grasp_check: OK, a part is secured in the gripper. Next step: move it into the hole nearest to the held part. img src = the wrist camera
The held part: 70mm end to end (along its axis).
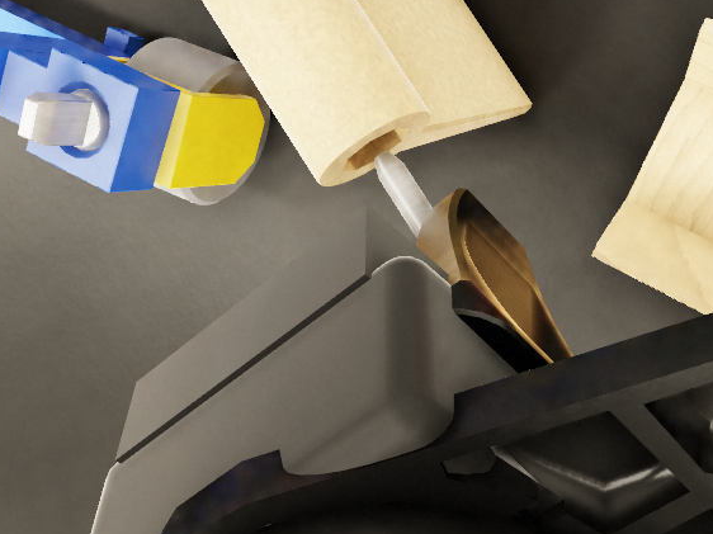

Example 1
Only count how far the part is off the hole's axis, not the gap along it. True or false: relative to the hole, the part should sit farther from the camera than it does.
True
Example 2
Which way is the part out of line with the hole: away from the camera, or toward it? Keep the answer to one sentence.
It is out of line toward the camera.
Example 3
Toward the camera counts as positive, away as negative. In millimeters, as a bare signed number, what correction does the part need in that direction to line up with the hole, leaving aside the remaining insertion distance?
-2.9
